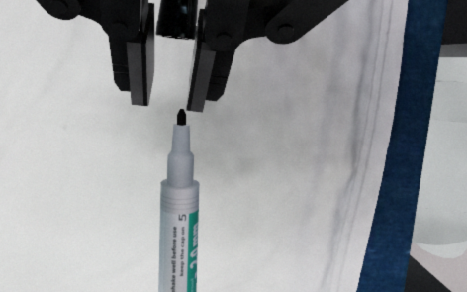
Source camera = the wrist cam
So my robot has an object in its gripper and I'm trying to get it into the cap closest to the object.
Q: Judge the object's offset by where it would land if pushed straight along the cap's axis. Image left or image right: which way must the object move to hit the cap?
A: Image left

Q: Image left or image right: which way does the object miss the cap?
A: Image right

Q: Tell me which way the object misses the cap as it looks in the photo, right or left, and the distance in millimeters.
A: Right, 6.0 millimeters

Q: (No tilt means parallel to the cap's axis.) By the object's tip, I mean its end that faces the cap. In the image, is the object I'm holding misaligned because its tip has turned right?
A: No
